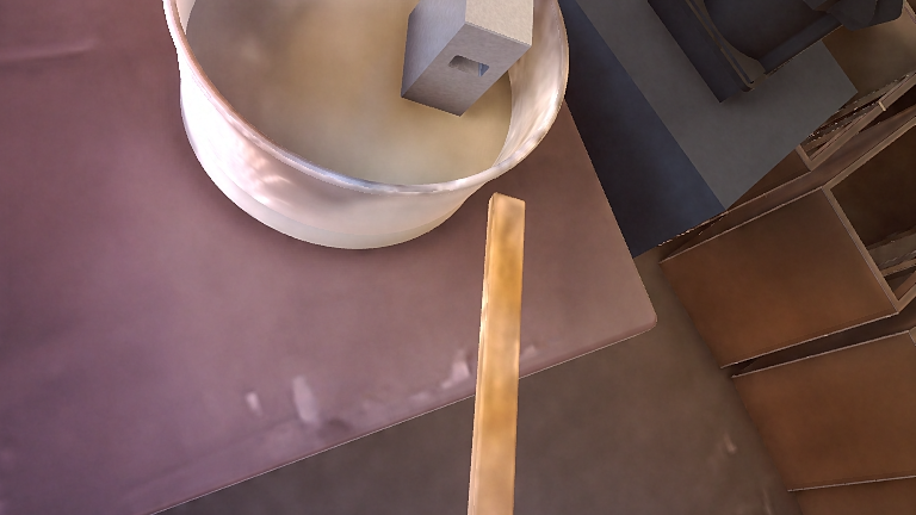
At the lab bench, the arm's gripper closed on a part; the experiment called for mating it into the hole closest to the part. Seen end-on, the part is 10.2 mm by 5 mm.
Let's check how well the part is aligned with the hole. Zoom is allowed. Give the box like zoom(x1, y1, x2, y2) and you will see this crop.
zoom(390, 0, 850, 460)
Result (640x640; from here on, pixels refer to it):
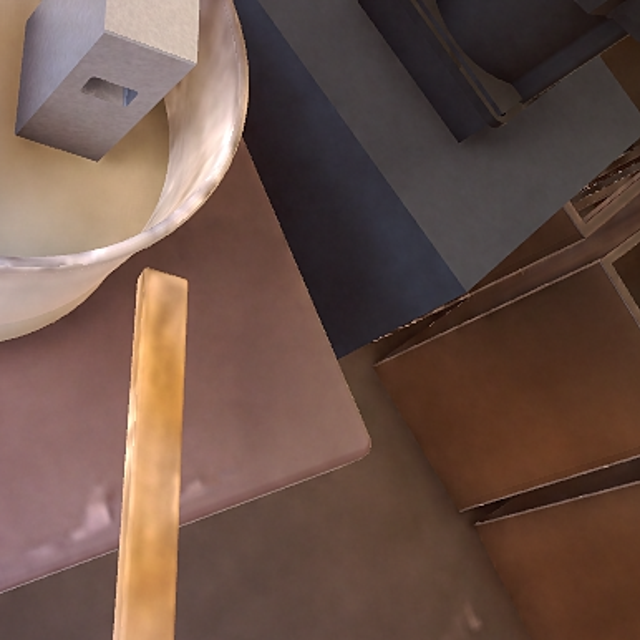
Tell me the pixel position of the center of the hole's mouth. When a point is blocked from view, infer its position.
(109, 92)
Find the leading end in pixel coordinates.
(162, 278)
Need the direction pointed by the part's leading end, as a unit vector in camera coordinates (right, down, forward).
[0.07, -0.81, 0.59]
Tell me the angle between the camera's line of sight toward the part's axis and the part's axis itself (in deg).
50°
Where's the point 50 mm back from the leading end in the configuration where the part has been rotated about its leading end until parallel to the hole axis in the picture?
(152, 506)
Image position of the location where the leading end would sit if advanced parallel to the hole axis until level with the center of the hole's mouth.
(172, 79)
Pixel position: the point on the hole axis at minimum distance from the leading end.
(95, 288)
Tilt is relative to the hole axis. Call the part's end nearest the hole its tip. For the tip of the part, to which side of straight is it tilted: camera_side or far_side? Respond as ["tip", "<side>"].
["tip", "far_side"]
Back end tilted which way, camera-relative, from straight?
Toward the camera.
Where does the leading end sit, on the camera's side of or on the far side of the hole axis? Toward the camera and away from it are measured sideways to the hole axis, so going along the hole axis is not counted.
Camera's side
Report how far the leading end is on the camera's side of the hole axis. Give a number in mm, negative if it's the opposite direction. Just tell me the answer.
+6
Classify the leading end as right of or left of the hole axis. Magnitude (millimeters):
Right, 14 mm
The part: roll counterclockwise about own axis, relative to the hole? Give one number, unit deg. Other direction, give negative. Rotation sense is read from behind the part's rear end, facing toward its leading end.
+6
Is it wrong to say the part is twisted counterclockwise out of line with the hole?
No
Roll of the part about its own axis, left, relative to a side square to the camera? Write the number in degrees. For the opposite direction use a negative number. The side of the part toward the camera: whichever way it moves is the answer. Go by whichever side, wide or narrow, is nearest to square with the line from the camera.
-22
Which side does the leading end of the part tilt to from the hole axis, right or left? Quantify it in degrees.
Right, 1°
